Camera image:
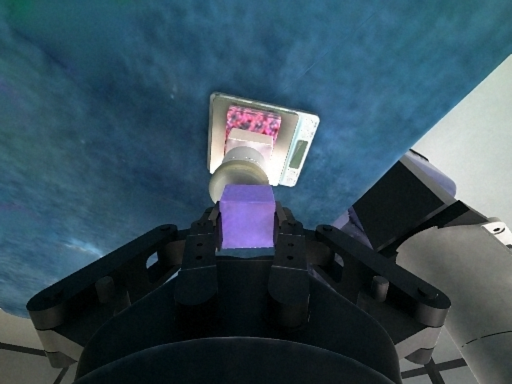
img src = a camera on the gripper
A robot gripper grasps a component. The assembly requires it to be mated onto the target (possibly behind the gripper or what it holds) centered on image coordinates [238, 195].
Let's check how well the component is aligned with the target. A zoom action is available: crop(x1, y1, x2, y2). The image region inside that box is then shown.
crop(170, 150, 290, 270)
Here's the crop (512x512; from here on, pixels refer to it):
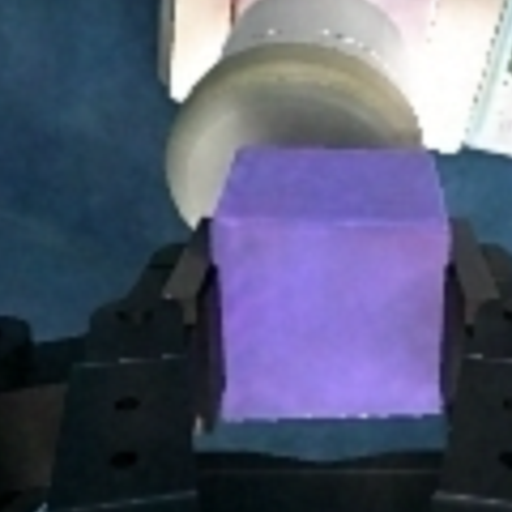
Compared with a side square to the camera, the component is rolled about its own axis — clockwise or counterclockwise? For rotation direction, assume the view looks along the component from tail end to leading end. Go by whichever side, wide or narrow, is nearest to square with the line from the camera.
Counterclockwise
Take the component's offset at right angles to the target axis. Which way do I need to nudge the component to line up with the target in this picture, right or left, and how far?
Left, 9.9 mm
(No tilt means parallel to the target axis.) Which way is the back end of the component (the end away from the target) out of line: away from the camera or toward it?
Toward it
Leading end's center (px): [335, 230]
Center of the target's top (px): [292, 193]
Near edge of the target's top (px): [307, 93]
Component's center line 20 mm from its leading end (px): [334, 280]
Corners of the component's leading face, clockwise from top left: [233, 145], [434, 143], [429, 308], [244, 311]
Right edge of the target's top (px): [409, 213]
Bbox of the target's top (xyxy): [173, 91, 410, 279]
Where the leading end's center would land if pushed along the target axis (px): [340, 197]
